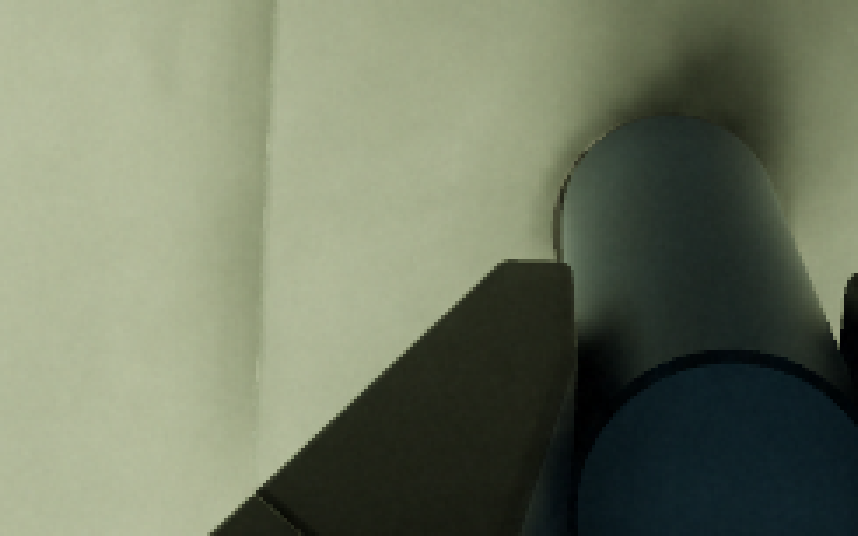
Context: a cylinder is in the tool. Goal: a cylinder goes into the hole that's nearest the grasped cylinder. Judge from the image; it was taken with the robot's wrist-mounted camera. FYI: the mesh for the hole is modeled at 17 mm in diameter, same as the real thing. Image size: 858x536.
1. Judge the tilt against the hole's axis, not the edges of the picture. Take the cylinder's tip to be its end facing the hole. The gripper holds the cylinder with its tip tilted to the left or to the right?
The tip is tilted to the left.
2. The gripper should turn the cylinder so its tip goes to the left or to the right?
So the tip goes to the right.
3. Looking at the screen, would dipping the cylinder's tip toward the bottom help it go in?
Yes
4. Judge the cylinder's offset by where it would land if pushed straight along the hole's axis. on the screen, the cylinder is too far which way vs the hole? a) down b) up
b
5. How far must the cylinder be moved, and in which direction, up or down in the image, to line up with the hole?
2.0 mm down
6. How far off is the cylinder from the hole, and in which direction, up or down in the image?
2.0 mm up
